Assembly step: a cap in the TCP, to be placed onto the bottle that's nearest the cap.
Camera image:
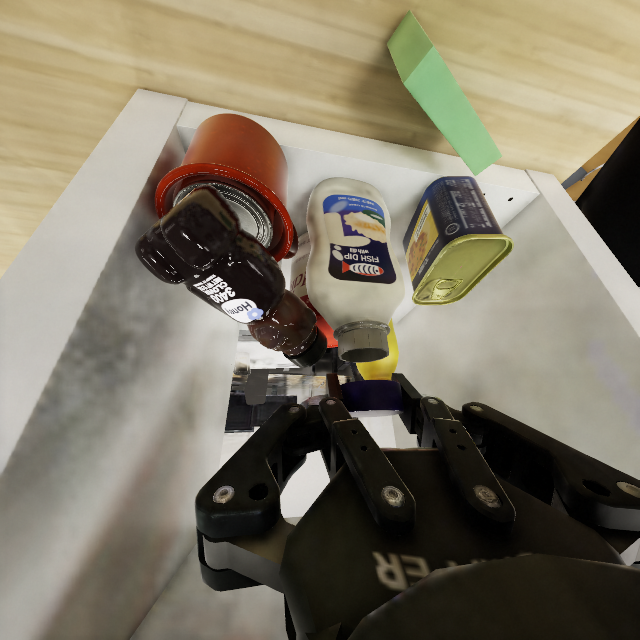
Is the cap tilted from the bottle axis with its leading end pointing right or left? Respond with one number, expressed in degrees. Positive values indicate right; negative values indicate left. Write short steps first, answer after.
Leading end at (367, 386)
10 mm back along its center line: (369, 402)
If it were straight, that would be at (369, 402)
The difference has a component of 0.0 px left
At about 1.61 px/mm, that's 0.0 / 1.61 = 0.0 mm
Its back end leans asin(0.0 / 10) = 0° that way
Final answer: 0
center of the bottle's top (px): (363, 355)
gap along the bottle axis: 21.2 mm
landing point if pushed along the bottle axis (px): (364, 354)
